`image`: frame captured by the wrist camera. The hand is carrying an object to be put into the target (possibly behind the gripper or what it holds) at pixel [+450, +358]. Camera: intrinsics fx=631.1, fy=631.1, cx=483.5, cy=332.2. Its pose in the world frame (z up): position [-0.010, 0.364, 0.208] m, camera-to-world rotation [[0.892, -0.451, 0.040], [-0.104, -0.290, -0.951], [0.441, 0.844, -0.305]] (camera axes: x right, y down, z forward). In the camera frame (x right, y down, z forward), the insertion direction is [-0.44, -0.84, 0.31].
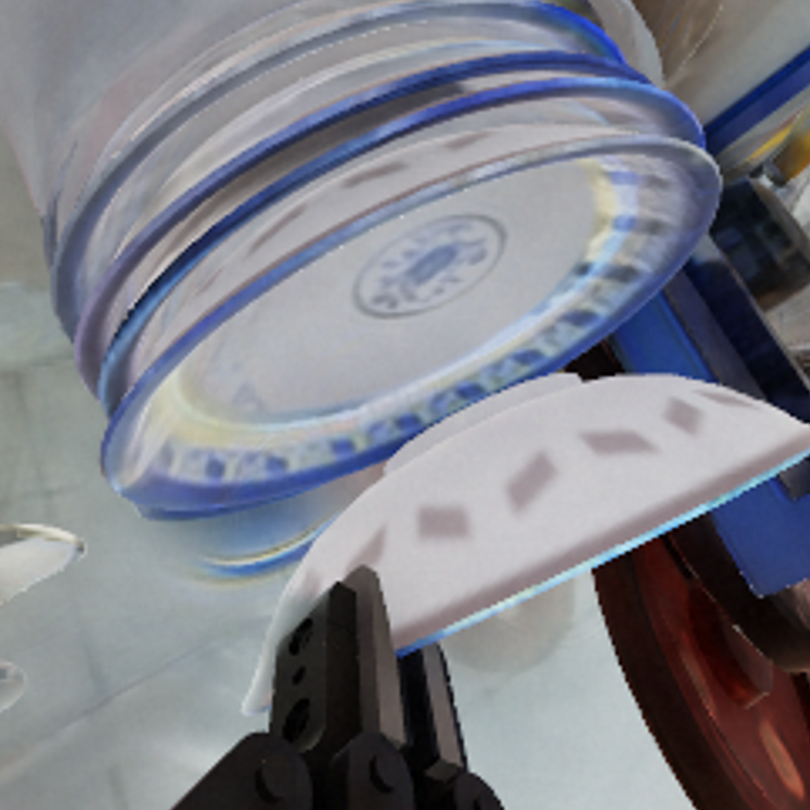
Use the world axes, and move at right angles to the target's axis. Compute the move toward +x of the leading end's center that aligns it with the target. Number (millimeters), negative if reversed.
1
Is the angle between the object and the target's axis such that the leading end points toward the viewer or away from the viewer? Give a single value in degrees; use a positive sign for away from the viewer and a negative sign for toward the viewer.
1
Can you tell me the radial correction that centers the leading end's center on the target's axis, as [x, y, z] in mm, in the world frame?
[1.0, 31.9, 0.0]
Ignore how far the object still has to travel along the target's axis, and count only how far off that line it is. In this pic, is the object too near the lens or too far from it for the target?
Too far
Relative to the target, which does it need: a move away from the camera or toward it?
toward
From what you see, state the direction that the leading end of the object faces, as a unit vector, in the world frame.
[0.02, -0.01, -1.00]
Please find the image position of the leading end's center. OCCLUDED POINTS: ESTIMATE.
(483, 425)
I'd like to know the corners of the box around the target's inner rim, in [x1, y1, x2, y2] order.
[134, 156, 709, 490]
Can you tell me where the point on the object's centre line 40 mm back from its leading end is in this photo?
(538, 541)
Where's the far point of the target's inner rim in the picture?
(476, 411)
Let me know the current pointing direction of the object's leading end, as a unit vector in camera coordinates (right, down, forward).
[-0.42, -0.85, 0.32]
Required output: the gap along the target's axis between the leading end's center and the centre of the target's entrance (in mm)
16 mm
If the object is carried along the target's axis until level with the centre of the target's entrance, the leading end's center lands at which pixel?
(462, 383)
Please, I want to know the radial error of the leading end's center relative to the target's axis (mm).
32 mm
